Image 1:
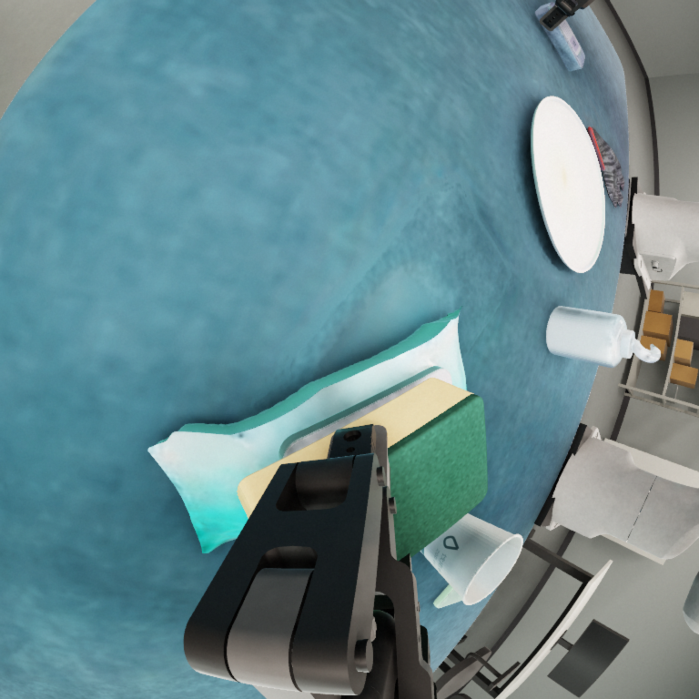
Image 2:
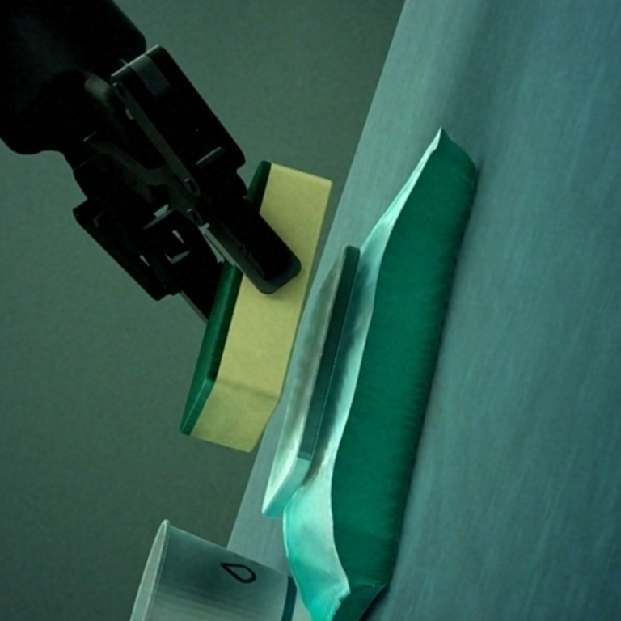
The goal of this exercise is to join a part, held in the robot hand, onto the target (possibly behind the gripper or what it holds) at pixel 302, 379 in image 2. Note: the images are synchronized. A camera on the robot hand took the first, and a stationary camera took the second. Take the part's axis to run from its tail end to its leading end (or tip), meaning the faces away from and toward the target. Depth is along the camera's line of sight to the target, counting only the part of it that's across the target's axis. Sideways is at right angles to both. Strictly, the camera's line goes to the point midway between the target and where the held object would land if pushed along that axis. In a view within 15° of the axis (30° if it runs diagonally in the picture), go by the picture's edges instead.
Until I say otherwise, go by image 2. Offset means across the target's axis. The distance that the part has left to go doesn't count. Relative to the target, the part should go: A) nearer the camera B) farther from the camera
A
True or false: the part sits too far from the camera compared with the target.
True
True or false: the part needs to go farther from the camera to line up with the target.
False
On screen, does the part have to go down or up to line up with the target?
Down
